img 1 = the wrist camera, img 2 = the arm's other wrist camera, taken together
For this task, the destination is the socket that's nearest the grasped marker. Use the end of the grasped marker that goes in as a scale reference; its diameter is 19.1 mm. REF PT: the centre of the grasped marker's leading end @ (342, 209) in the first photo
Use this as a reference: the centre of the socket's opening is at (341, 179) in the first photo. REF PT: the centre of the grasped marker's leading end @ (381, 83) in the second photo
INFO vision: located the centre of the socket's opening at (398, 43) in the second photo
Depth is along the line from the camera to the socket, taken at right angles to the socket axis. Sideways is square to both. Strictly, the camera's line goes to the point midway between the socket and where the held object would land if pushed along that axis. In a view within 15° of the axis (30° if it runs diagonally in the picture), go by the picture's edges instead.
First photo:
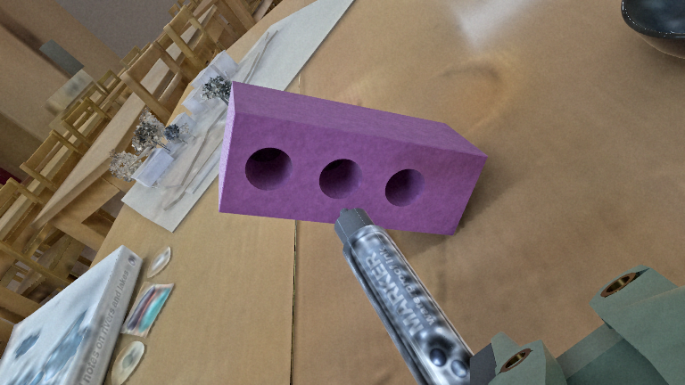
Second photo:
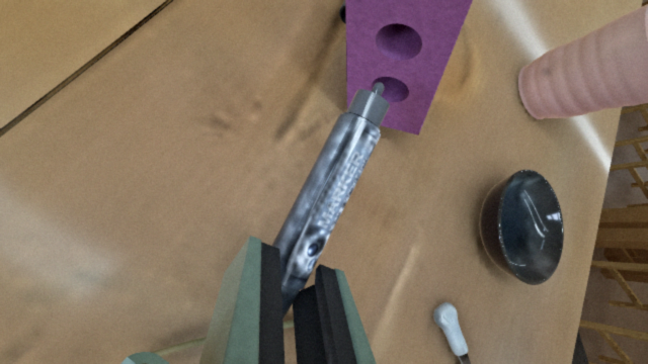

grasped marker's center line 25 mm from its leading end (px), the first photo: (371, 253)
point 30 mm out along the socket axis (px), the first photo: (358, 212)
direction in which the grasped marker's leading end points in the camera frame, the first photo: [-0.43, -0.64, 0.64]
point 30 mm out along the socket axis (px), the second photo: (380, 96)
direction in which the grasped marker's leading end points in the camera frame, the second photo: [0.45, -0.89, 0.03]
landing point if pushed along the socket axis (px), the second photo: (398, 32)
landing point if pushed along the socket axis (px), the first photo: (328, 179)
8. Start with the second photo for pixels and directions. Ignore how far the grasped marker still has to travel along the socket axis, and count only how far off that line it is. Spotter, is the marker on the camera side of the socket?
Yes
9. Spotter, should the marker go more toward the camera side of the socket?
No
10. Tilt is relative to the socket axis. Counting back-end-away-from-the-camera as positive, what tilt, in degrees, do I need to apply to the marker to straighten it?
-16 degrees
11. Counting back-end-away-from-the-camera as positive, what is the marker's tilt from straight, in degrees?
16 degrees
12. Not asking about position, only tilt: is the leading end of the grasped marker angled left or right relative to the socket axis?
right
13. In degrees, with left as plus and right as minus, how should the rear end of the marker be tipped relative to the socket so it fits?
-8°
